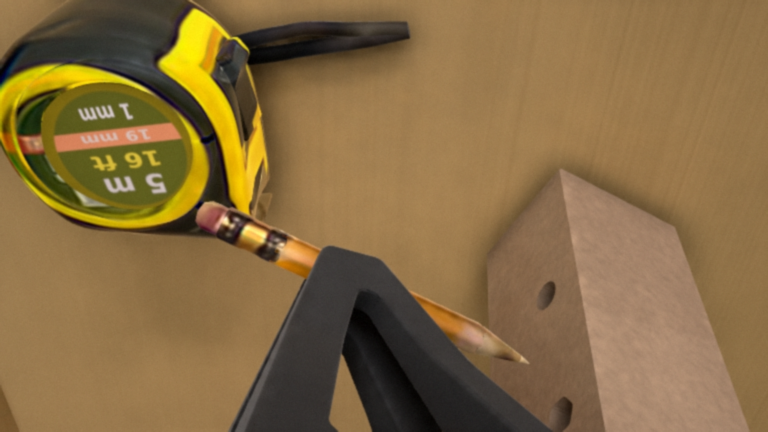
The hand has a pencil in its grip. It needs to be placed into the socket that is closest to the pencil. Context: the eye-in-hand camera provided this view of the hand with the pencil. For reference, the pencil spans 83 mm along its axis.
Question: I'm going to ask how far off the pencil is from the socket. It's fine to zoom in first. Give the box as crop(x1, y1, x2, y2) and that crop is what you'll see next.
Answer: crop(400, 212, 620, 432)
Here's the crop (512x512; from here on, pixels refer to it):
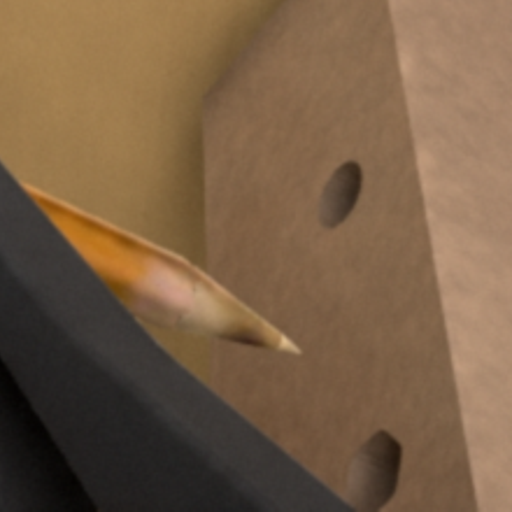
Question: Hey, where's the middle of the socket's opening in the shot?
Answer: (372, 474)
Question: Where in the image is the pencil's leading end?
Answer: (303, 353)
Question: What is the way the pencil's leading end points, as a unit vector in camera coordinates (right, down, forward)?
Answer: [0.88, 0.44, 0.18]
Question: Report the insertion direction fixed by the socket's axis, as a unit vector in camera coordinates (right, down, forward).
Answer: [0.89, 0.41, 0.21]
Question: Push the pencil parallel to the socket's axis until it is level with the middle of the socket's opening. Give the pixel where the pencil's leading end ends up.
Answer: (383, 388)
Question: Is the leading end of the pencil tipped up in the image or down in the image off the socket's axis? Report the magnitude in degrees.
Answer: 2 deg down
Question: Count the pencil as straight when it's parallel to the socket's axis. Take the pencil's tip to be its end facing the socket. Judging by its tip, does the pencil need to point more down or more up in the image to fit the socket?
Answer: up
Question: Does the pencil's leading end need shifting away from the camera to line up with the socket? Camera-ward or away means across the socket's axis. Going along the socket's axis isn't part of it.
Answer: No
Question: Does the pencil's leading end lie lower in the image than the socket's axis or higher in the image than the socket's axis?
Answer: Higher
